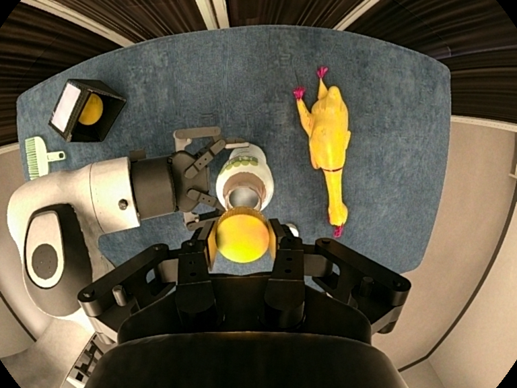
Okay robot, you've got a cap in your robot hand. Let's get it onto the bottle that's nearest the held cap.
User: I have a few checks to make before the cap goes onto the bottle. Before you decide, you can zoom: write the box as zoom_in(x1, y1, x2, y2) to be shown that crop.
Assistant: zoom_in(180, 150, 290, 260)
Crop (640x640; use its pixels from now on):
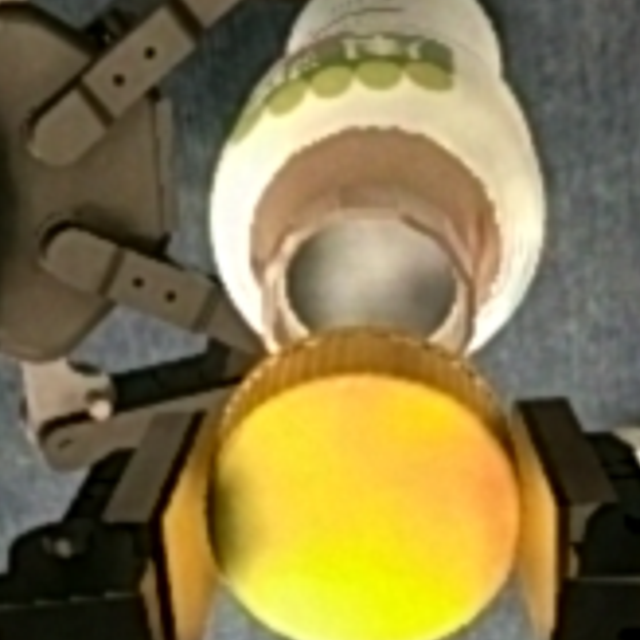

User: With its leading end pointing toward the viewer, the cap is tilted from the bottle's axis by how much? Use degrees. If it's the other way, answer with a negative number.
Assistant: -3

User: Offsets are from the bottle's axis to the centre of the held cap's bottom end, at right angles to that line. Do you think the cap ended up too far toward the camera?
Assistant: No

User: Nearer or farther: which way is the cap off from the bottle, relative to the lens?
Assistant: Farther

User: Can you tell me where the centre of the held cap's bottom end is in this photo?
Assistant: [364, 464]

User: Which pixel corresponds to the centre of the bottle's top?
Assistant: [368, 312]

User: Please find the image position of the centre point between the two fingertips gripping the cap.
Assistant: [364, 493]

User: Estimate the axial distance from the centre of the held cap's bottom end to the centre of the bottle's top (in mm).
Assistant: 32.0 mm

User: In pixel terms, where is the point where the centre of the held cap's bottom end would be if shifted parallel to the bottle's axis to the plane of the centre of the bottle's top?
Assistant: [368, 365]

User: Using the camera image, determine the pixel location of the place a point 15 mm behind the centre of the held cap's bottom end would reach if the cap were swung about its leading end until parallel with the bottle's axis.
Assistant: [363, 524]
